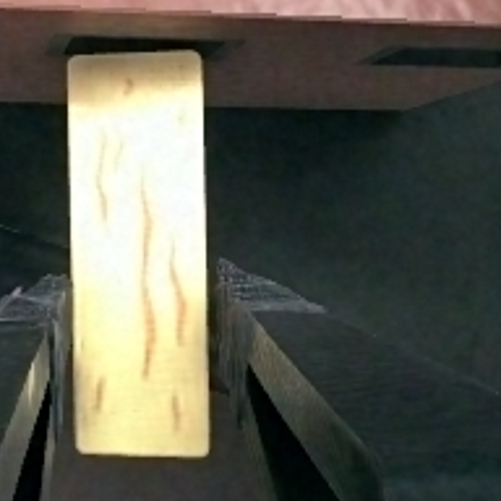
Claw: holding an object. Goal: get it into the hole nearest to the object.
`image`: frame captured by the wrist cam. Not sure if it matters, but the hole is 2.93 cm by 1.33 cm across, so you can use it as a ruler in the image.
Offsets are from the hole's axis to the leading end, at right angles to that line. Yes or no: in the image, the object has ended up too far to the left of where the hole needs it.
Yes
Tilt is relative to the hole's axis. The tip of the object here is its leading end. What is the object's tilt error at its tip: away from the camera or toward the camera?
The tip is off by 5.3° toward the camera.
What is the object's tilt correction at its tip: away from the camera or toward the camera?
The tip needs 5.3° away from the camera.
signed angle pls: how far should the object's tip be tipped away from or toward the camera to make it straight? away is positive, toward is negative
+5.3°
